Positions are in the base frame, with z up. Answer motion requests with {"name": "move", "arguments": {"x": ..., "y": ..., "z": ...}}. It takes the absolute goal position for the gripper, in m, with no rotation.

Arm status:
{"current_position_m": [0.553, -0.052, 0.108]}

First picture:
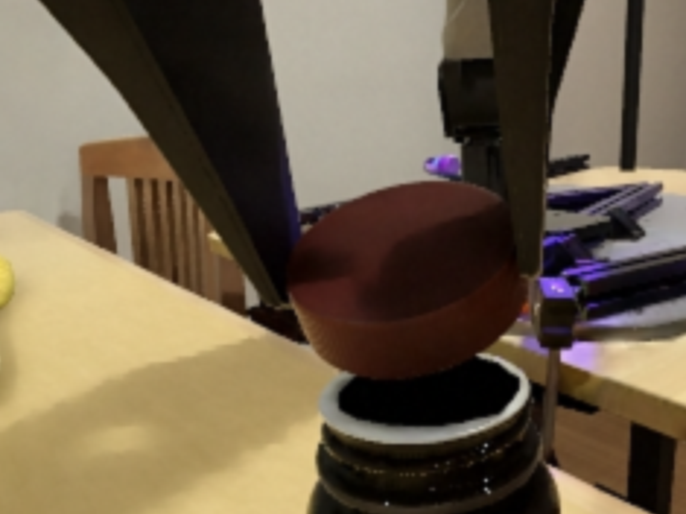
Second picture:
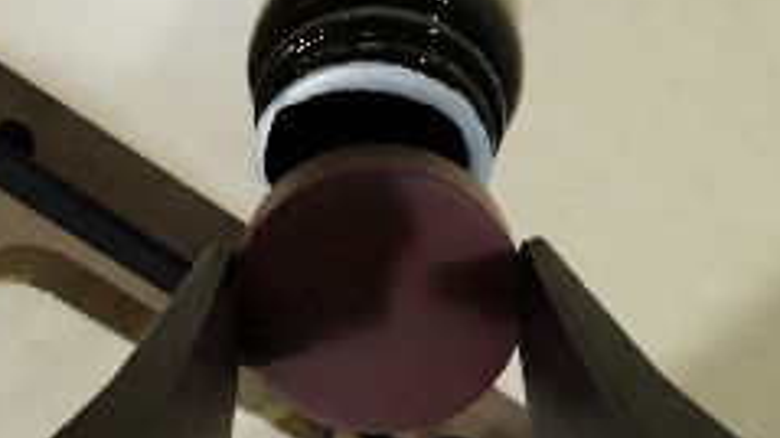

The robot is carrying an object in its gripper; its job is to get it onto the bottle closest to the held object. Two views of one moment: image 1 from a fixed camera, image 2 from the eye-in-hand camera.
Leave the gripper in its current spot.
{"name": "move", "arguments": {"x": 0.553, "y": -0.052, "z": 0.108}}

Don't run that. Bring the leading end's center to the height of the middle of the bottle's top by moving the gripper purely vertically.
{"name": "move", "arguments": {"x": 0.553, "y": -0.052, "z": 0.094}}
